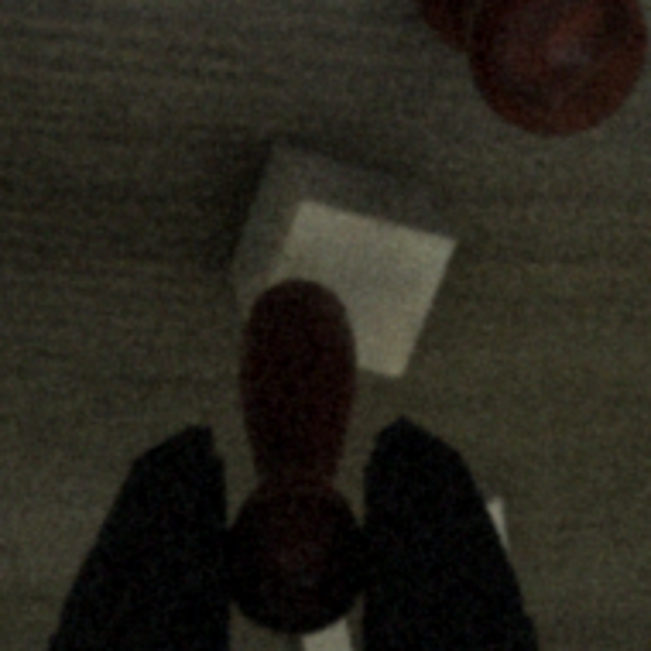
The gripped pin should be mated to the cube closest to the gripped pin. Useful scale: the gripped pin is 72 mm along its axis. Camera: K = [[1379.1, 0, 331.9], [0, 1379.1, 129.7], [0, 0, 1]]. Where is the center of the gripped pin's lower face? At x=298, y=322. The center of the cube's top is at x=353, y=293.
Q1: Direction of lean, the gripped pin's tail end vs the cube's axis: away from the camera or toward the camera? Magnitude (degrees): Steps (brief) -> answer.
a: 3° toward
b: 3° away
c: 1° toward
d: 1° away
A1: Leading end at x=298, y=322
50 mm back along its center line: x=296, y=495
If it were straight, that would be at x=355, y=494
The difference has a component of 17.8 px toward the camera
At about 6.28 px/mm, that's 17.8 / 6.28 = 2.8 mm
Its tail end leans asin(2.8 / 50) = 3° that way, so its leading end points away from the camera
Answer: a

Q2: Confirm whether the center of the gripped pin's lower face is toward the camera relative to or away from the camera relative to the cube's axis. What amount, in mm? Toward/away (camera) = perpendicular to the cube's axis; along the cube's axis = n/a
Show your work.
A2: Leading end at x=298, y=322, cube at x=353, y=293
Gap along the axis ≈ 9.4 mm
Pushed straight on, it lands at x=290, y=297
Its miss has a component of 18.4 px toward the camera
Scale that way ≈ 5.09 px/mm
Offset = 18.4 / 5.09 = 3.6 mm
Answer: Toward, 3.6 mm

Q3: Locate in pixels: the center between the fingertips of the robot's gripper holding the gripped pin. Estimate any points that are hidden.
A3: x=296, y=489

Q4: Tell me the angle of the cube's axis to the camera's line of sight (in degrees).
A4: 28°

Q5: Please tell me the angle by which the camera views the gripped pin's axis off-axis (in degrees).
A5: 27°

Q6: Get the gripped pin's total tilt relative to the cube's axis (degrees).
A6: 9°
